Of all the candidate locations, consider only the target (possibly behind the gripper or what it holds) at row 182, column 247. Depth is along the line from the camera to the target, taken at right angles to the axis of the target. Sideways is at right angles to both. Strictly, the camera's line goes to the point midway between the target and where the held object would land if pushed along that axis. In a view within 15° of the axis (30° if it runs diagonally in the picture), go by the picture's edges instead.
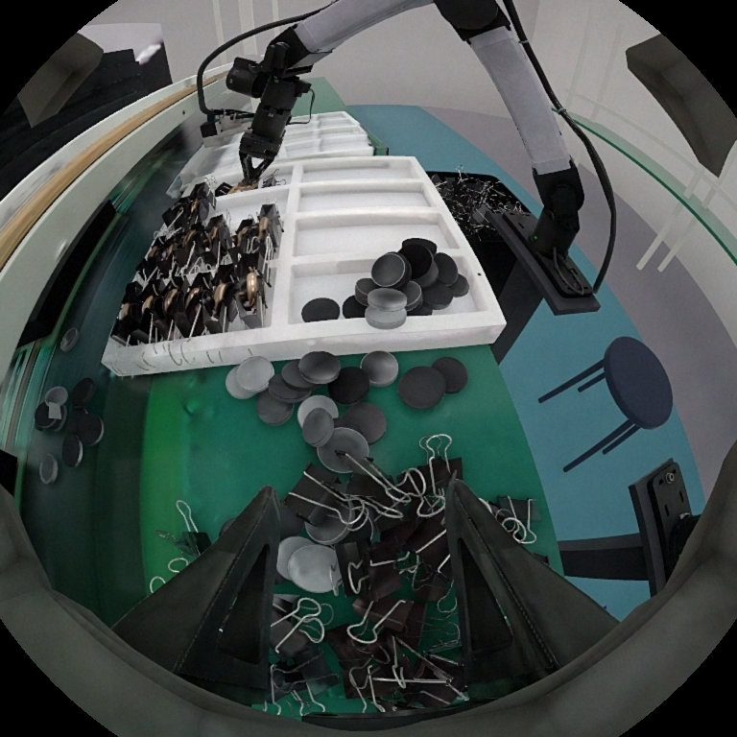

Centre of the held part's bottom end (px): (251, 181)
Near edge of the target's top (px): (248, 186)
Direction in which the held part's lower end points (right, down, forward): [-0.02, 0.50, 0.87]
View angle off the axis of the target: 67.4°
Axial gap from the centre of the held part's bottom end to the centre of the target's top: 0.20 cm
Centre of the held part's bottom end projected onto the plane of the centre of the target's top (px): (251, 182)
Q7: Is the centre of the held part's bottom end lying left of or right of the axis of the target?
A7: Right
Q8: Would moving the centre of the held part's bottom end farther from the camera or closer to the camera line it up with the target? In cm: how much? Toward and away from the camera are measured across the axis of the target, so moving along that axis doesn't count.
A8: Unclear from this view: somewhere between 0.90 cm closer and 1.30 cm farther. A closer look or another angle would help.
